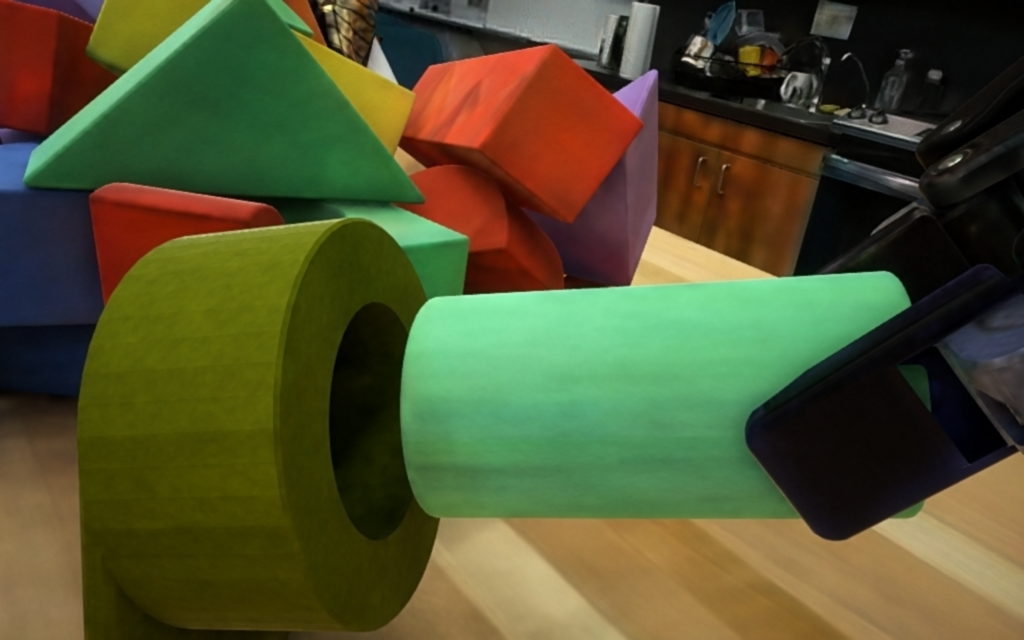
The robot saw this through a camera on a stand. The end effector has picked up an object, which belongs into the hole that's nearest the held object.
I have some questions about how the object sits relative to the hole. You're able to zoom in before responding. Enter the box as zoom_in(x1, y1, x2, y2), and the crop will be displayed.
zoom_in(230, 60, 810, 640)
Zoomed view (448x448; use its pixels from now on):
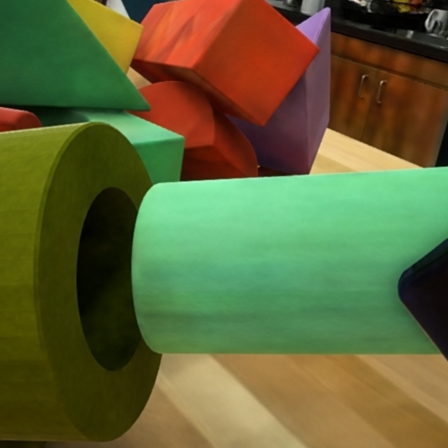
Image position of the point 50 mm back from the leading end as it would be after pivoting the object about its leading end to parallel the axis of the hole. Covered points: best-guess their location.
[392, 254]
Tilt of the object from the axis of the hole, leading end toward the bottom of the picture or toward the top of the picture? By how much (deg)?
up, 1°
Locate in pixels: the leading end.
[158, 266]
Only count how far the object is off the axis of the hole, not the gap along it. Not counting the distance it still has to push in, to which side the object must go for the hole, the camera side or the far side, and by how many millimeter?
To the camera side, 2 mm.
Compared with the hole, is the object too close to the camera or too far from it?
Too far
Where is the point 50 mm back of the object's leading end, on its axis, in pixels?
[392, 259]
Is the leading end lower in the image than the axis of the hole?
no
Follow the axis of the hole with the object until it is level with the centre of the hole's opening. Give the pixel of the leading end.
[121, 268]
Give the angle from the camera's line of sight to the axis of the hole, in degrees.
66°
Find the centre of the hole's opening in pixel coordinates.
[117, 276]
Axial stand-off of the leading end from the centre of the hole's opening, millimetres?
9 mm
